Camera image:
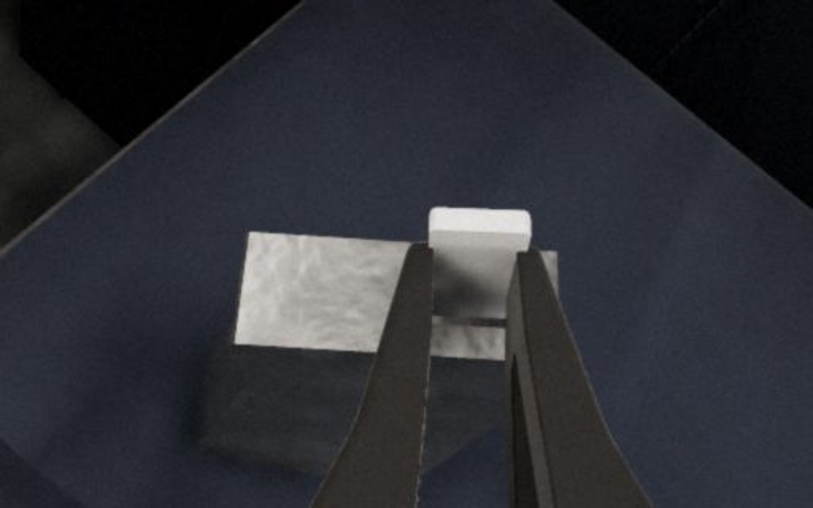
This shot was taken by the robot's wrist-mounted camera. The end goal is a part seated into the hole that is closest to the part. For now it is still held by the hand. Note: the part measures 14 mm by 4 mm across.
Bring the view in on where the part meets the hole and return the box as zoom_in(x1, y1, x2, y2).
zoom_in(360, 150, 560, 350)
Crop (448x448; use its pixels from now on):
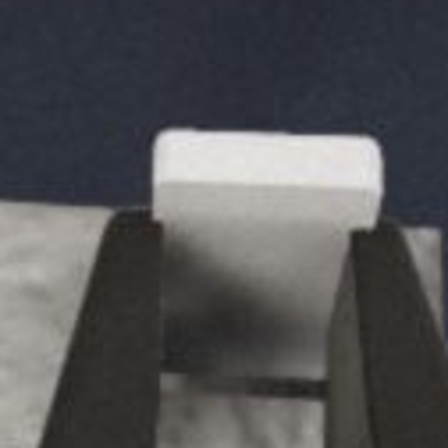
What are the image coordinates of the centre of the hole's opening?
(231, 339)
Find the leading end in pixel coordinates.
(242, 351)
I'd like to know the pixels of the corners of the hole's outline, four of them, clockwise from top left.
(110, 277), (355, 293), (356, 403), (104, 387)
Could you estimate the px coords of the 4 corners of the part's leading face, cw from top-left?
(148, 323), (336, 331), (336, 379), (146, 372)
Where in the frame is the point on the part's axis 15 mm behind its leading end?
(255, 256)
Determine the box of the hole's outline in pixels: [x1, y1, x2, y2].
[104, 277, 356, 403]
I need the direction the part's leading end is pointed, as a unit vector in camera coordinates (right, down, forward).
[0.00, 0.48, 0.88]
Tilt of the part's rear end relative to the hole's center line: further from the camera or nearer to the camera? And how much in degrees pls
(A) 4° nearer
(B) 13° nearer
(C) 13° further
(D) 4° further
D
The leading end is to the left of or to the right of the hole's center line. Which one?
right
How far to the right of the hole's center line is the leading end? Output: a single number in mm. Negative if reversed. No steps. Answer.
1.0
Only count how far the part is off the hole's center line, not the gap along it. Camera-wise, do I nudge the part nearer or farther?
farther
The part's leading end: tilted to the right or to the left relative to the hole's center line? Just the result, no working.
right
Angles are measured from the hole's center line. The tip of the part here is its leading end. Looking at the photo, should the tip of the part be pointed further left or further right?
It should be pointed further left.
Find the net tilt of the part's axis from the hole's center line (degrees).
6
